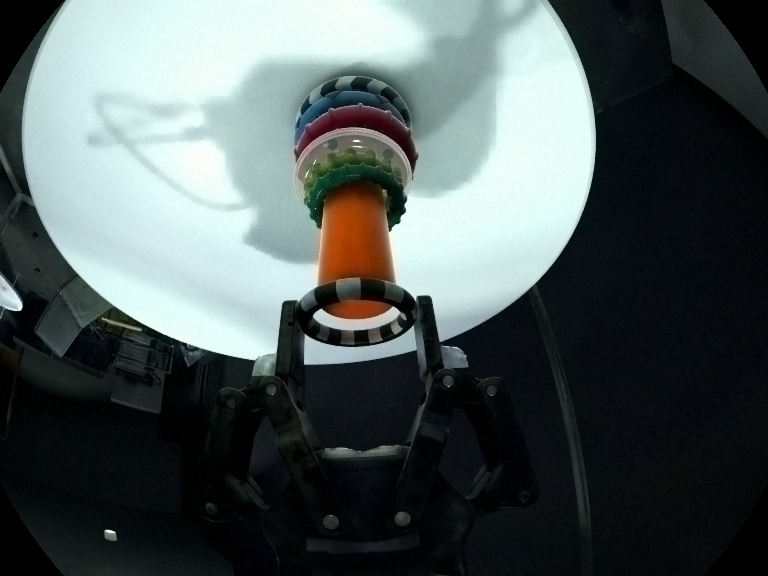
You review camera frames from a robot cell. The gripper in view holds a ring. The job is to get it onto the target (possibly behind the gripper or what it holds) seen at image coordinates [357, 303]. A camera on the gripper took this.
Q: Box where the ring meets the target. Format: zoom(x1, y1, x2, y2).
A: zoom(250, 210, 430, 390)
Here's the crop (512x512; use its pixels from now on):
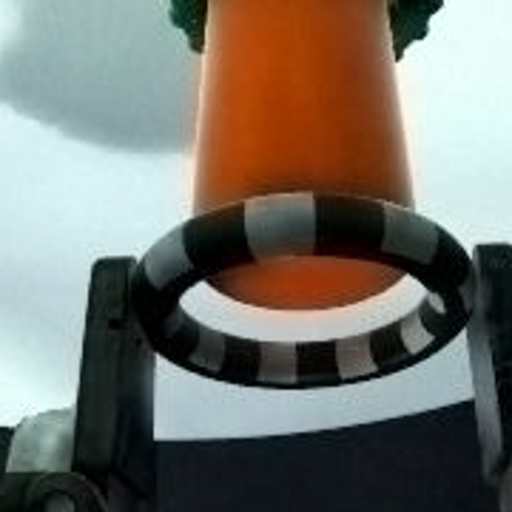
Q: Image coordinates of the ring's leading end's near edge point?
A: [298, 185]
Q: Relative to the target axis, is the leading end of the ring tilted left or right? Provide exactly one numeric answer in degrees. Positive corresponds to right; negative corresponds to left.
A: -0.3
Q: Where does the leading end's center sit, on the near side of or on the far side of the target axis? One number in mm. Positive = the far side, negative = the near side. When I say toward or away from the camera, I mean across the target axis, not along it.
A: 2.9
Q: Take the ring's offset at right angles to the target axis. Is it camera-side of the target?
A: No.
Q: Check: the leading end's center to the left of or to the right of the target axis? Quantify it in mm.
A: left, 0.7 mm
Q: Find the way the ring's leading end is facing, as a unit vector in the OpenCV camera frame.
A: [-0.09, -0.84, 0.54]
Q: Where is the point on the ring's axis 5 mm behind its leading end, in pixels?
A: [303, 306]
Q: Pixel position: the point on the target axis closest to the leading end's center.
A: [305, 273]
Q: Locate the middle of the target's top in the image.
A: [305, 266]
